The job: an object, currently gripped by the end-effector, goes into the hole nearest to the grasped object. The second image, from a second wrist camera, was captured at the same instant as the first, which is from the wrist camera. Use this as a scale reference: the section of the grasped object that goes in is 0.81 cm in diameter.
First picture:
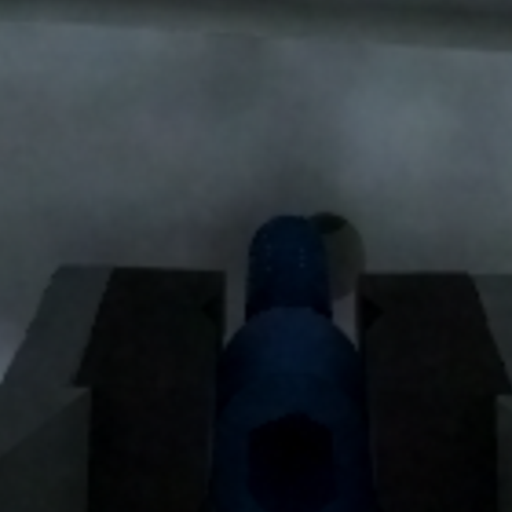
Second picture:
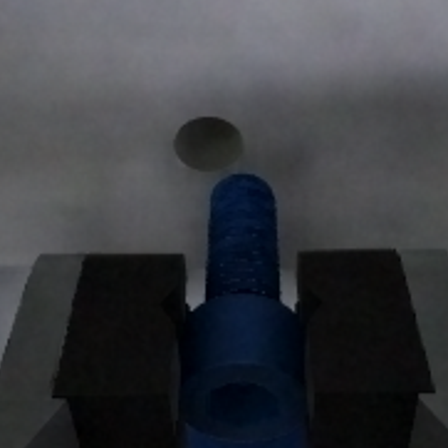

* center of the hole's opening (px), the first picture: [325, 257]
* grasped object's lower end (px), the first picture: [287, 253]
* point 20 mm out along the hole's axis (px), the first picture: [334, 388]
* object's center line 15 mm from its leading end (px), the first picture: [289, 350]
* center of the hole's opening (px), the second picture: [208, 145]
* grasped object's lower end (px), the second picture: [242, 198]
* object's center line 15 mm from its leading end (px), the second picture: [242, 295]
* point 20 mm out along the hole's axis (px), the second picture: [203, 262]
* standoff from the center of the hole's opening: 6 mm
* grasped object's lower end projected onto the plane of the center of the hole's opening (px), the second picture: [242, 166]
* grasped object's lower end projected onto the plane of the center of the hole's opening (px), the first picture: [287, 222]
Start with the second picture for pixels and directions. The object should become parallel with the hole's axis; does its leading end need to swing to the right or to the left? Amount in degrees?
left, 1°
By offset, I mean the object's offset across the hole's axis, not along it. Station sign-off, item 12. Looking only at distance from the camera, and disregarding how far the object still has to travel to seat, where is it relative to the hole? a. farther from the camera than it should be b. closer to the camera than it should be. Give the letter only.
a
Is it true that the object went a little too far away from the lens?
Yes
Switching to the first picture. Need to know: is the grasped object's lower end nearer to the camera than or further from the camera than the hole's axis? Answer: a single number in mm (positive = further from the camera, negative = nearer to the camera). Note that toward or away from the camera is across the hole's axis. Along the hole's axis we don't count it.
-4
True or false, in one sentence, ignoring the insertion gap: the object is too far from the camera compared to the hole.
False, it is not too far from the camera.
